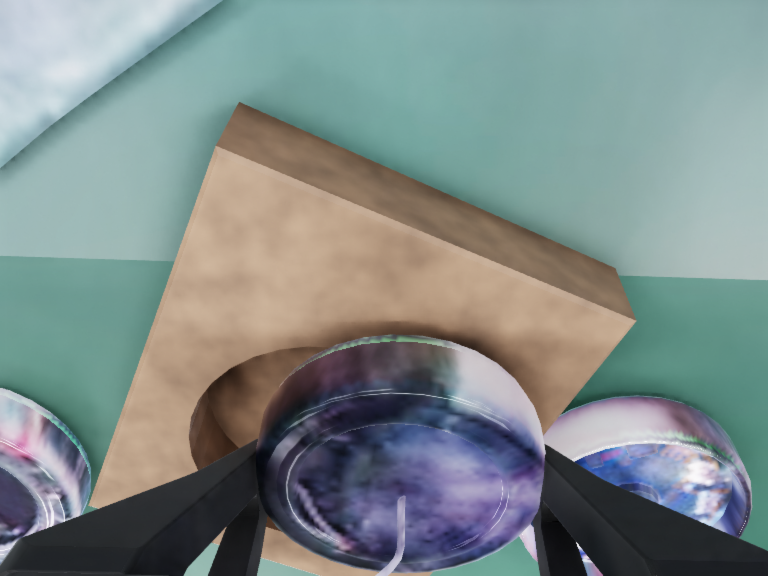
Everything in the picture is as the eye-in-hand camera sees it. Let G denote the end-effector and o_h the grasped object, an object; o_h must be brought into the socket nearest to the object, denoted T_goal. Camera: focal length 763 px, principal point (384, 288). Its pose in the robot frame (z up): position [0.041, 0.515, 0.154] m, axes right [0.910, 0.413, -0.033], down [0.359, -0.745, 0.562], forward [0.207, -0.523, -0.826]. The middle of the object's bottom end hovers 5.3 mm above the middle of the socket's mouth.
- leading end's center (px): (400, 433)
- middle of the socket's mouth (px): (324, 452)
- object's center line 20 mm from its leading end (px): (399, 505)
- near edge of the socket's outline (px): (328, 346)
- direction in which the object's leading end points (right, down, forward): [0.03, -0.61, 0.79]
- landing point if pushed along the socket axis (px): (400, 417)
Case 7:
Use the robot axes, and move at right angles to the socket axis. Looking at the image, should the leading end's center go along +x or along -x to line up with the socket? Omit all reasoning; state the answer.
-x
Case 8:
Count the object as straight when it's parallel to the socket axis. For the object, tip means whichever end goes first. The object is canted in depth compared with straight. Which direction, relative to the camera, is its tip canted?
Toward the camera
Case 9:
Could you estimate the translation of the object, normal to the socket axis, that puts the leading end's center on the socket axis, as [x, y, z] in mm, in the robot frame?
[-12.0, -19.1, 0.0]
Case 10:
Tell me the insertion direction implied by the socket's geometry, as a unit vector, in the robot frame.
[0.00, 0.00, -1.00]
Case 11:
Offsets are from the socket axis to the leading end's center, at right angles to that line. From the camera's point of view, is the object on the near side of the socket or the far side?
The near side.
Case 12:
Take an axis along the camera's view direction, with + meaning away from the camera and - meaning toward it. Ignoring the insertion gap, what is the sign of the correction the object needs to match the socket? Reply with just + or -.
+
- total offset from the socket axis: 23 mm
